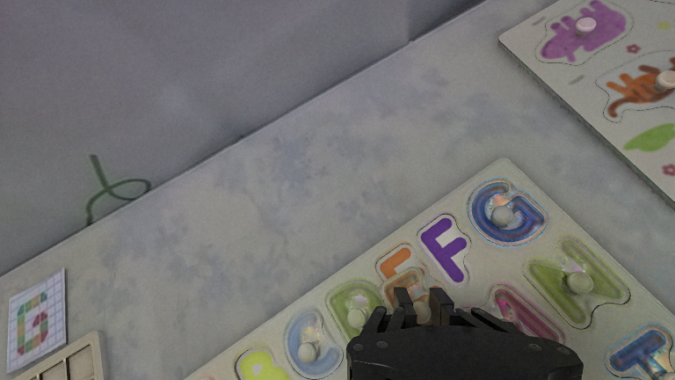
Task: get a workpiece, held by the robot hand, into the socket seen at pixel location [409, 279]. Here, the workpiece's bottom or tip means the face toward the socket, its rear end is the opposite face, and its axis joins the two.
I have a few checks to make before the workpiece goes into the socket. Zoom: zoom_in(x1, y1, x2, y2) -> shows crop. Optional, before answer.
zoom_in(300, 190, 490, 380)
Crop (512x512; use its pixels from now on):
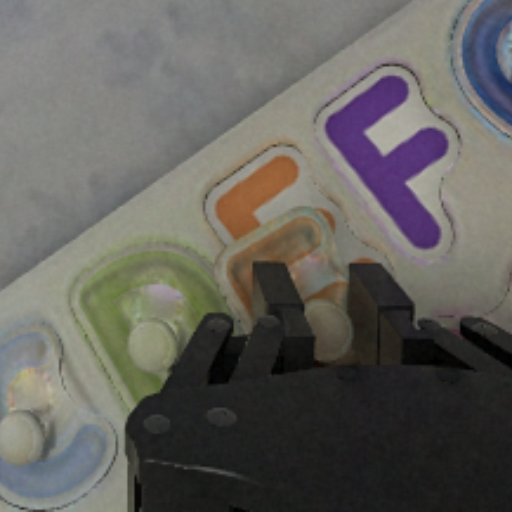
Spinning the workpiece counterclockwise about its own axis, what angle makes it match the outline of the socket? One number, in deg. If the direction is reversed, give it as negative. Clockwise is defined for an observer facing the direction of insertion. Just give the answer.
4
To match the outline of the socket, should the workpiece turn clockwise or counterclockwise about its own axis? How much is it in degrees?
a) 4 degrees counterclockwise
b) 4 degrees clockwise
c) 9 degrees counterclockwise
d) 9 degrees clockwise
a
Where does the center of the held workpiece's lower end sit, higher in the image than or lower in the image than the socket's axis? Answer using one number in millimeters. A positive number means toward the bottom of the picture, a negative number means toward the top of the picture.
18.1
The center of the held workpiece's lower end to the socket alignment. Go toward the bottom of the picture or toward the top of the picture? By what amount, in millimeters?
18.1 mm up
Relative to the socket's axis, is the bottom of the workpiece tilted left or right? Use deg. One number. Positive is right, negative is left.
-15
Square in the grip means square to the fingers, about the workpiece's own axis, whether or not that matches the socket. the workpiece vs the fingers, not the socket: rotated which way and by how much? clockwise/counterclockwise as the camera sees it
counterclockwise, 31°
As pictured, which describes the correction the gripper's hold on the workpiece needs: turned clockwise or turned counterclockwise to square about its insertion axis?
It needs to be turned clockwise.
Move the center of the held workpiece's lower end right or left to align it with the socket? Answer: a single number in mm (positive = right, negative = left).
-3.7
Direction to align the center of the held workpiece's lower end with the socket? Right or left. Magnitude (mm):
3.7 mm left
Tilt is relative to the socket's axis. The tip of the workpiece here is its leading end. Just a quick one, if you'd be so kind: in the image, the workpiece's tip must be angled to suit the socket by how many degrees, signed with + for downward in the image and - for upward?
-4°
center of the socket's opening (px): (294, 239)
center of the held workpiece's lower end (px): (313, 317)
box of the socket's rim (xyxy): [191, 130, 408, 360]
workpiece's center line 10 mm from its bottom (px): (323, 313)
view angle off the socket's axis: 5 degrees
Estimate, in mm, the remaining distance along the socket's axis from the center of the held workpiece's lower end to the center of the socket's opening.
Hard to tell when looking along the axis: roughly 0 to 24 mm. A look from the side would help.
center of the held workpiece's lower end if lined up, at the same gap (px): (290, 235)
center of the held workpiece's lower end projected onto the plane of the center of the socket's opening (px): (316, 316)
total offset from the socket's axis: 18.4 mm
